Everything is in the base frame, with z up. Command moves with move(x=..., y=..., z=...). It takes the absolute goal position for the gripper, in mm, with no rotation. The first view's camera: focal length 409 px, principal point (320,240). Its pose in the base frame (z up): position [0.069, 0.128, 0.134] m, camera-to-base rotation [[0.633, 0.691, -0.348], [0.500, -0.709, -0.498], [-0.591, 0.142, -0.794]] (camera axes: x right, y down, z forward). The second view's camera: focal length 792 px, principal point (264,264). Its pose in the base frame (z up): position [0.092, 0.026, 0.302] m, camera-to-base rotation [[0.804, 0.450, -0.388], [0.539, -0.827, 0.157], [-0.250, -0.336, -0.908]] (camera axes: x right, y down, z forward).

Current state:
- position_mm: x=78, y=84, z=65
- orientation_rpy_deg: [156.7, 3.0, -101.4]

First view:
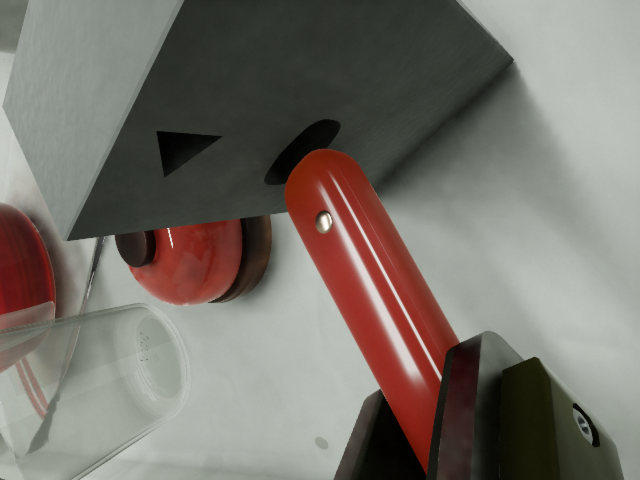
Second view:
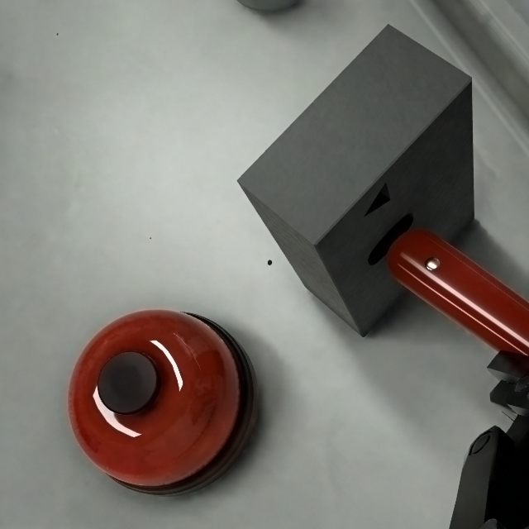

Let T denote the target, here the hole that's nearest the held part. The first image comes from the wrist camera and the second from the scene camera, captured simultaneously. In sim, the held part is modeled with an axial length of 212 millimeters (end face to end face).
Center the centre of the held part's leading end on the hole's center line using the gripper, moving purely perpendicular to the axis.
move(x=78, y=84, z=65)
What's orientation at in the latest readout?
[156.7, 3.0, -101.4]
